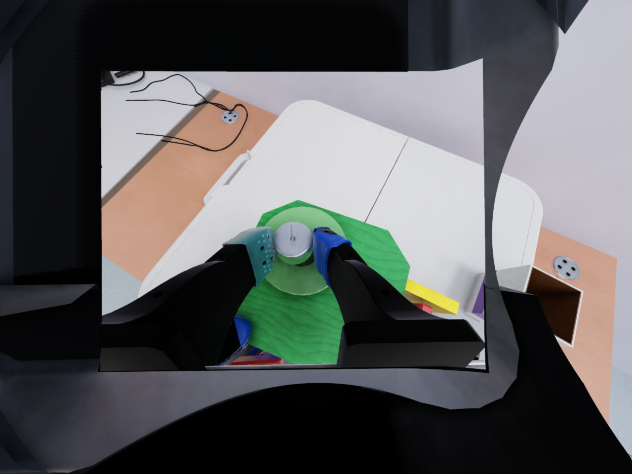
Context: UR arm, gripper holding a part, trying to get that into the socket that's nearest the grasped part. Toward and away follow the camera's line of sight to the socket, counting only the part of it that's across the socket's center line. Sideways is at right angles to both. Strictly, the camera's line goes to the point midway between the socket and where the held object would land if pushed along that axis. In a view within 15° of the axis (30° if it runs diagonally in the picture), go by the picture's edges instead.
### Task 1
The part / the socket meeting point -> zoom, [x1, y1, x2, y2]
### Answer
[250, 210, 350, 310]
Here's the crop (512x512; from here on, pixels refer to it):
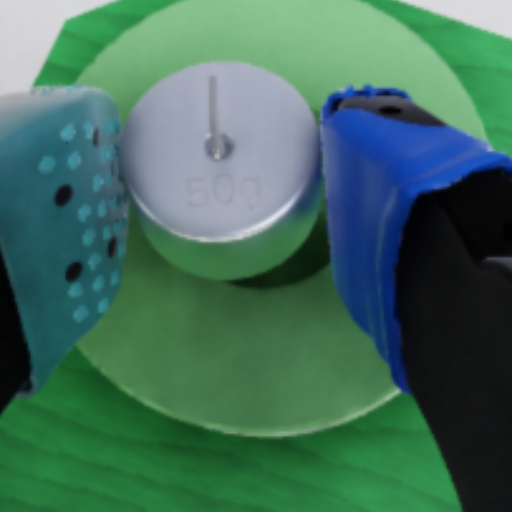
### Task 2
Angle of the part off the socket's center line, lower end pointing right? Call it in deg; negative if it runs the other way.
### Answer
-3
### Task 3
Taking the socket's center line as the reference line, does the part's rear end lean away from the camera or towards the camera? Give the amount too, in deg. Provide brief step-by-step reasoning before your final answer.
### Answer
If it were straight, the part would be seen about 17° from end-on
It's seen about 24° from end-on
Its rear end leans 24 - 17 = 7° away from the camera, so its lower end points towards the camera
Answer: away, 7°
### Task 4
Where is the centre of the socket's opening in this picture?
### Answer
x=264, y=189
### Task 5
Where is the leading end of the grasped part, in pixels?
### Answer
x=230, y=194
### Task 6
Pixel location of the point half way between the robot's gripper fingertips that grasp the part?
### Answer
x=226, y=131
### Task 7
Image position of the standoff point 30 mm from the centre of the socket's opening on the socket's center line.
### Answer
x=243, y=119
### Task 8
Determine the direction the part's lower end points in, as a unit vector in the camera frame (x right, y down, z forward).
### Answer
[-0.01, 0.45, 0.89]
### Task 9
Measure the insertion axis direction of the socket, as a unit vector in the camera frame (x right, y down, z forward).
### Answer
[0.01, 0.32, 0.95]
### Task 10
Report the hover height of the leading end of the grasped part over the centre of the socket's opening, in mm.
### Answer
10.3 mm
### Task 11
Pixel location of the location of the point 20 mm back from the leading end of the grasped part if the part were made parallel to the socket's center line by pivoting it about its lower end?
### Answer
x=210, y=147
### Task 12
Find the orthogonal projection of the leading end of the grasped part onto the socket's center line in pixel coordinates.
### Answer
x=258, y=169
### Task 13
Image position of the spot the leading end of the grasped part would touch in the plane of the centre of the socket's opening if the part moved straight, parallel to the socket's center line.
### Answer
x=238, y=213
